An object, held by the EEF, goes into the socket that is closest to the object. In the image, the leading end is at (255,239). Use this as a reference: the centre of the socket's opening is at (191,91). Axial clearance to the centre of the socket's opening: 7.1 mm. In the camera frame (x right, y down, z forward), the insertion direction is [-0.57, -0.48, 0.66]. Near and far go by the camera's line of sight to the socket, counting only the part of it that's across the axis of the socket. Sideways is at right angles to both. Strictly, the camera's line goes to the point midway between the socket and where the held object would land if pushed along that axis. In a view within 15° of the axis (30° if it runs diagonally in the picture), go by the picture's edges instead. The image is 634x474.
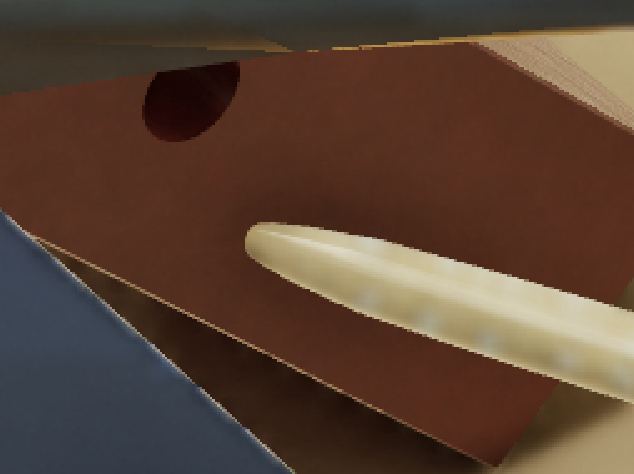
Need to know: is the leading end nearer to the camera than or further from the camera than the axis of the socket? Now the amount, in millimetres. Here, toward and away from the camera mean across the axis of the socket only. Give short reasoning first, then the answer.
Leading end at (255,239), socket at (191,91)
Gap along the axis ≈ 7.1 mm
Pushed straight in, it lands at (197,188)
Its miss has a component of 68.6 px further from the camera
Scale that way ≈ 9.64 px/mm
Offset = 68.6 / 9.64 = 7.1 mm
Final answer: 7.1 mm further

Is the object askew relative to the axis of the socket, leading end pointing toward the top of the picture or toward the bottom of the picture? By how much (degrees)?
13 degrees down

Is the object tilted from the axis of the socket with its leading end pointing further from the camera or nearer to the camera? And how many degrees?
19 degrees further

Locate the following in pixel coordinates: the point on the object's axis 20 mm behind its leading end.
(407,288)

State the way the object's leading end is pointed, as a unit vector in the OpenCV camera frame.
[-0.52, -0.14, 0.84]
